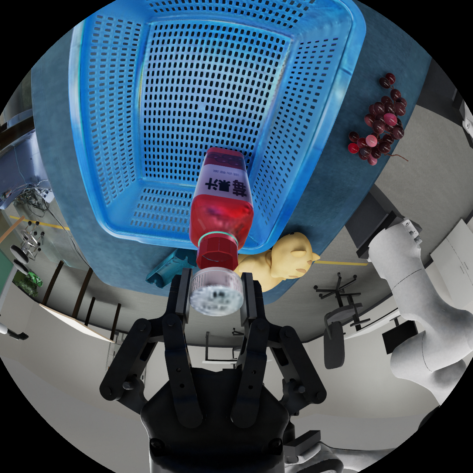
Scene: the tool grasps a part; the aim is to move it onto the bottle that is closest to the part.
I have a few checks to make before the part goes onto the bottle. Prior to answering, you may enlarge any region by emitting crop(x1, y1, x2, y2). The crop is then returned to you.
crop(180, 230, 280, 330)
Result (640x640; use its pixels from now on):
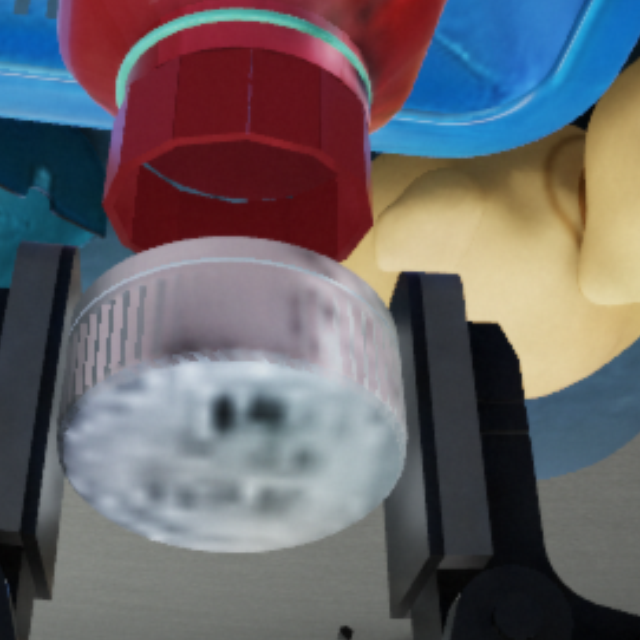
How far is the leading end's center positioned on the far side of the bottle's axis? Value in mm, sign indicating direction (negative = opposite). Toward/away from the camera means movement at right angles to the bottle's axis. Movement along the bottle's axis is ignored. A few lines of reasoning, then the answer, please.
Leading end at (232, 355), bottle at (238, 216)
Gap along the axis ≈ 17.7 mm
Pushed straight on, it lands at (237, 233)
Its miss has a component of 17.6 px further from the camera
Scale that way ≈ 4.35 px/mm
Offset = 17.6 / 4.35 = 4.0 mm
Answer: 4.0
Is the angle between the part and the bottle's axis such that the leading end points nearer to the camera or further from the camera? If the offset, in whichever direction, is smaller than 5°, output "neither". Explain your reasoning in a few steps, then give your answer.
If it were straight, the part would be seen about 63° from end-on
It's seen about 50° from end-on
Its back end leans 63 - 50 = 13° nearer to the camera, so its leading end points further from the camera
Answer: further
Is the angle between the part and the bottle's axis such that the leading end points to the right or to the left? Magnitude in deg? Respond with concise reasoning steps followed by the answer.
Leading end at (232, 355)
10 mm back along its center line: (231, 421)
If it were straight, that would be at (229, 431)
The difference has a component of 1.7 px to the right
At about 8.69 px/mm, that's 1.7 / 8.69 = 0.2 mm
Its back end leans asin(0.2 / 10) = 1° that way, so its leading end points to the left
Answer: 1° left
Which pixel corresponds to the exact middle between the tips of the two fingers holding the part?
(234, 337)
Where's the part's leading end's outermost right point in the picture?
(397, 358)
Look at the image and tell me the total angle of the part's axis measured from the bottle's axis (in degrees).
13
